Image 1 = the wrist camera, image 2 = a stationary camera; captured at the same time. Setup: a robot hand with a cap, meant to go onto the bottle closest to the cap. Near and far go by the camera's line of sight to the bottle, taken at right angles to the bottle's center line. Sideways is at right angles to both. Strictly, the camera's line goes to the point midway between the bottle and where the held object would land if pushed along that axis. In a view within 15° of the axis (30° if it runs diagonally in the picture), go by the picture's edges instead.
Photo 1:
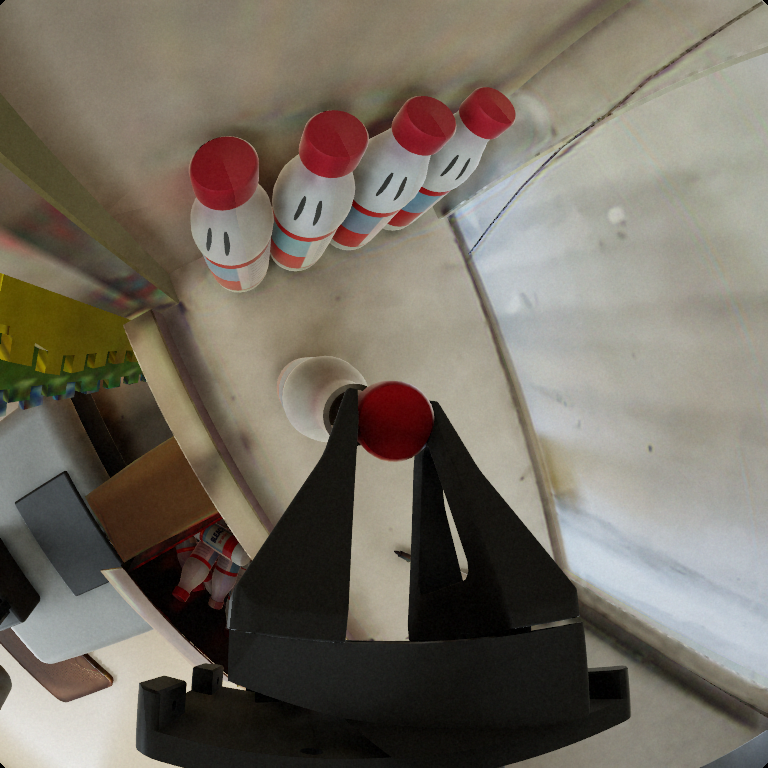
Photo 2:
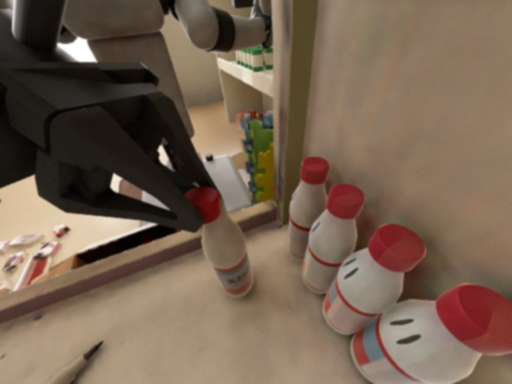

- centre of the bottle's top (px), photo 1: (354, 415)
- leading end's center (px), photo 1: (387, 418)
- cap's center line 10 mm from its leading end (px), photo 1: (393, 421)
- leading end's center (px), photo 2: (203, 212)
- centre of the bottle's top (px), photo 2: (210, 204)
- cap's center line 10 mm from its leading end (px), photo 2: (201, 200)
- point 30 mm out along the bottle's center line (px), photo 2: (198, 172)
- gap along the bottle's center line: 3 mm
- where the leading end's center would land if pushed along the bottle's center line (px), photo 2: (204, 215)
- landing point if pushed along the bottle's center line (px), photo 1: (384, 417)
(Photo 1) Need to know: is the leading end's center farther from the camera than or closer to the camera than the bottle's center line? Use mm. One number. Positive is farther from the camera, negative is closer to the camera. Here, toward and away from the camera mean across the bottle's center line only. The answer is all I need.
10
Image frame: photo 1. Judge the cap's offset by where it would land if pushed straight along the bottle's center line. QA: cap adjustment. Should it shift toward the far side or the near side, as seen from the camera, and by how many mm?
Near side, 10 mm
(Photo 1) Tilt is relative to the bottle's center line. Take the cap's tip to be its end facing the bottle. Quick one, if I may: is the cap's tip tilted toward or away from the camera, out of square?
Away
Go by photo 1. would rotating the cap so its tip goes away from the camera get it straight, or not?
no
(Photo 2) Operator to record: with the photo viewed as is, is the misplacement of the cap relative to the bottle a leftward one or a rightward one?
Leftward
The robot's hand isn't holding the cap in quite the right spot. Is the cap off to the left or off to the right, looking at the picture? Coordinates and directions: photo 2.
It's off to the left.
